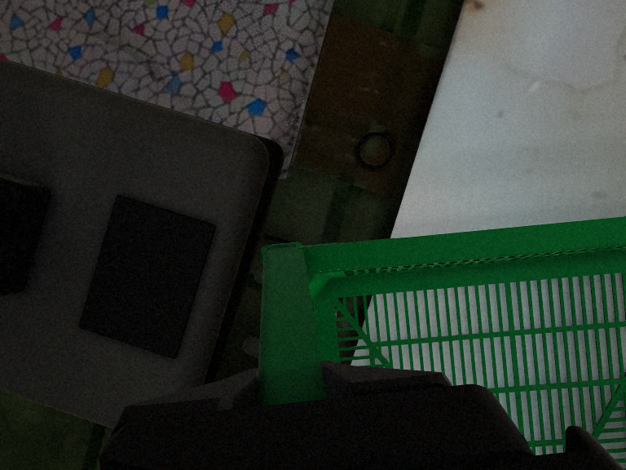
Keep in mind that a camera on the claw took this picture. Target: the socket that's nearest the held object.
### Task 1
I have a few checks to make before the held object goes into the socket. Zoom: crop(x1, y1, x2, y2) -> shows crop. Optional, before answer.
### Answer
crop(260, 230, 360, 330)
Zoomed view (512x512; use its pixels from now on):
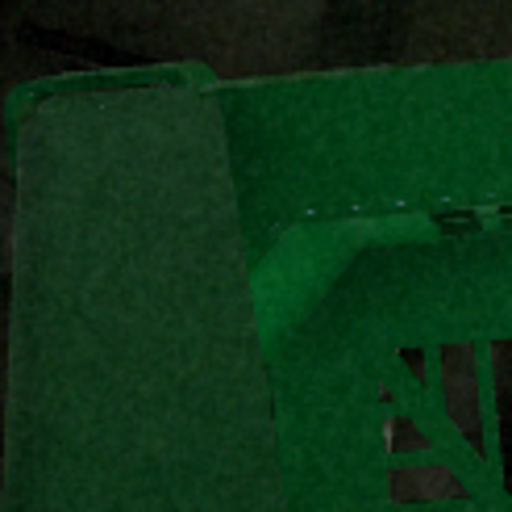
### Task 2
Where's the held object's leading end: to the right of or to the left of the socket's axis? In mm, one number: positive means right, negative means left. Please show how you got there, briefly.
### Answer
Leading end at (123, 167), socket at (105, 171)
Gap along the axis ≈ 4.9 mm
Pushed straight in, it lands at (129, 164)
Its miss has a component of 24.3 px right
Scale that way ≈ 10.04 px/mm
Offset = 24.3 / 10.04 = 2.4 mm
So: +2.4
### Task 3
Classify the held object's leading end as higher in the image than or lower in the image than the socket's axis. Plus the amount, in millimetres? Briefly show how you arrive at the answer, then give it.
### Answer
Leading end at (123, 167), socket at (105, 171)
Gap along the axis ≈ 4.9 mm
Pushed straight in, it lands at (129, 164)
Its miss has a component of 6.8 px toward the top of the picture
Scale that way ≈ 10.18 px/mm
Offset = 6.8 / 10.18 = 0.7 mm
So: 0.7 mm higher
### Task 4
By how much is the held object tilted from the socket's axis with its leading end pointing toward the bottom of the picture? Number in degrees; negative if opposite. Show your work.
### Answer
Leading end at (123, 167)
50 mm back along its center line: (133, 347)
If it were straight, that would be at (47, 207)
The difference has a component of 142.4 px toward the bottom of the picture
At about 12.23 px/mm, that's 142.4 / 12.23 = 11.6 mm
Its tail end leans asin(11.6 / 50) = 13° that way, so its leading end points toward the top of the picture
So: -13
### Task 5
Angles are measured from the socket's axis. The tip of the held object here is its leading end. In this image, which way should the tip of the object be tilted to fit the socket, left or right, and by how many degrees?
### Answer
Right, 8 degrees
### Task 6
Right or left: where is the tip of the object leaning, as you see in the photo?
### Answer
left
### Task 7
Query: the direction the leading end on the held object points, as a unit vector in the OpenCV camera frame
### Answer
[-0.06, -0.25, 0.97]
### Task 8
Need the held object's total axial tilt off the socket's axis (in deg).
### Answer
16
